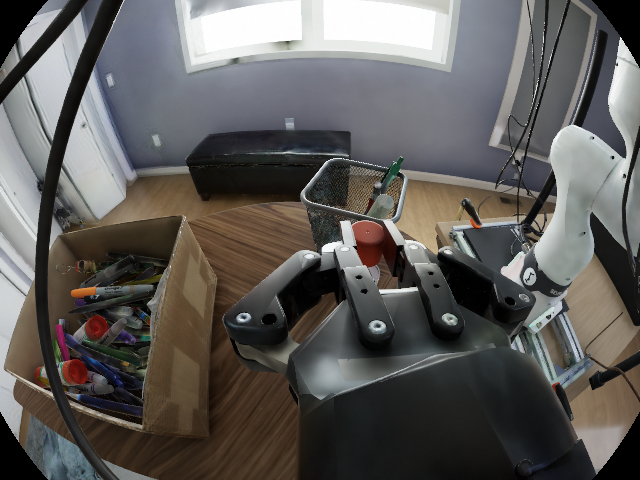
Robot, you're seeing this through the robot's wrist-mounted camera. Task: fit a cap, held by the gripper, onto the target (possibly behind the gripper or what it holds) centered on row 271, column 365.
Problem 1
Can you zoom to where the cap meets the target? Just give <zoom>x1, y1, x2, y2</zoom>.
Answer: <zoom>300, 200, 400, 300</zoom>
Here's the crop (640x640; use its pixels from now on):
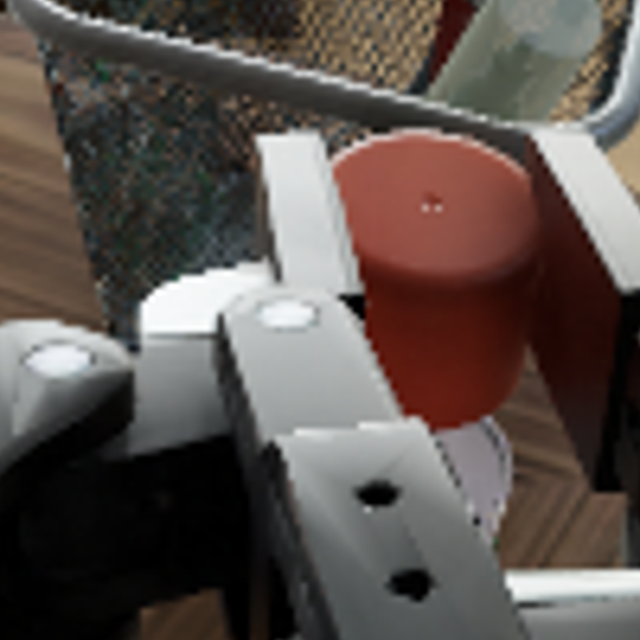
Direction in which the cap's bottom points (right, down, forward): [0.01, 0.73, 0.68]
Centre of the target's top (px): (420, 459)
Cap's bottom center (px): (409, 347)
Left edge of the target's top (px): (327, 438)
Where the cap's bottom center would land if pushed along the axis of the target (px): (386, 452)
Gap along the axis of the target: 20.1 mm

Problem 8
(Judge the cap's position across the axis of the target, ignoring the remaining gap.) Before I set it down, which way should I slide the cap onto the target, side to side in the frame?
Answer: Right

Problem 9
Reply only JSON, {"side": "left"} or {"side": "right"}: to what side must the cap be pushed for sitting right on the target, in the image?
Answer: {"side": "right"}
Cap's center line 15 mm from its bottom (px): (424, 249)
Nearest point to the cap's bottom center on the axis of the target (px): (445, 355)
